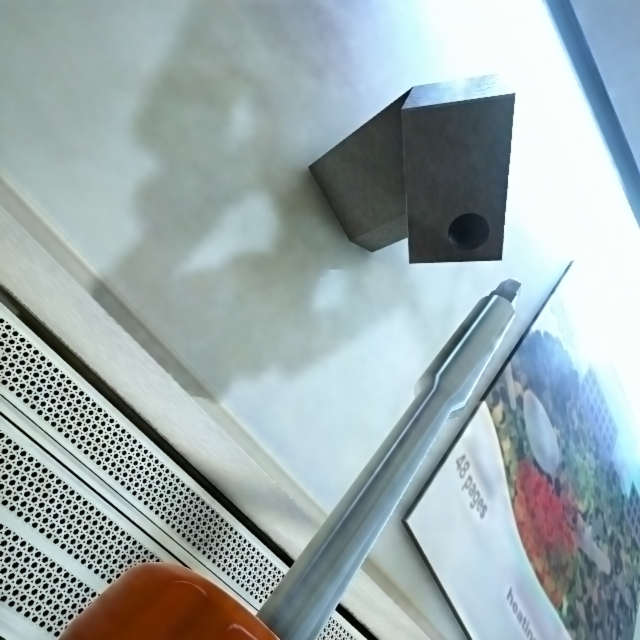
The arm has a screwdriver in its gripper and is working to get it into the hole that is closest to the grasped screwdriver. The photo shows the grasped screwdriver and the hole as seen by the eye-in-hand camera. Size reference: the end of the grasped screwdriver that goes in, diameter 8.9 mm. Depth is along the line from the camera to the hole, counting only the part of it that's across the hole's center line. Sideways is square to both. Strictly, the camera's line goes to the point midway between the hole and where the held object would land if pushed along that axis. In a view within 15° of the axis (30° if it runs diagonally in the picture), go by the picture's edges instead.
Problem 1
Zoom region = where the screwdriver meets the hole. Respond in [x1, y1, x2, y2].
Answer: [410, 180, 610, 380]
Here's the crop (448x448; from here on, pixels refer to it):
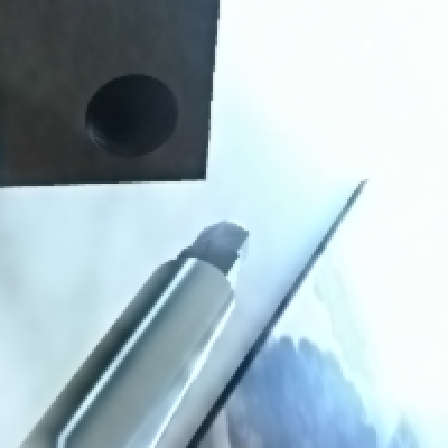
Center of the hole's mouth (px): (131, 116)
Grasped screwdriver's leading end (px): (234, 227)
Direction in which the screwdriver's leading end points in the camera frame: [0.56, -0.40, 0.72]
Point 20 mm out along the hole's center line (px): (138, 195)
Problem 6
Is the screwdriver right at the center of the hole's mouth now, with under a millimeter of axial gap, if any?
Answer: Yes
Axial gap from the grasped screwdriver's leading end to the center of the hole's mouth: 0.4 mm
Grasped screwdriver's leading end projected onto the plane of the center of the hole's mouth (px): (234, 226)
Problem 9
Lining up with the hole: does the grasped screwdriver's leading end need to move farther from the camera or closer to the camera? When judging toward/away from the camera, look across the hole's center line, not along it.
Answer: Closer
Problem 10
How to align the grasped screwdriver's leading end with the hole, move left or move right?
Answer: Left
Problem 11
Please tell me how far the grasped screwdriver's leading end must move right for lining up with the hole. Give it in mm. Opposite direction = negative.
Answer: -9.0
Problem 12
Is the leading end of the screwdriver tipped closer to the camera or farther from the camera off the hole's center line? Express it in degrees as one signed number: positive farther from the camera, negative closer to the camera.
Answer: 13
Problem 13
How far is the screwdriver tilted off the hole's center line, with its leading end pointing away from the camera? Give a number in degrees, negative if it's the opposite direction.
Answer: 13
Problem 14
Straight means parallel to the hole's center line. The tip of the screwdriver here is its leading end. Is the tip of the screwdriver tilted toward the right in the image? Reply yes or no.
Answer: yes
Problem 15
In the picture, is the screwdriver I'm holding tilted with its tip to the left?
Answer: No
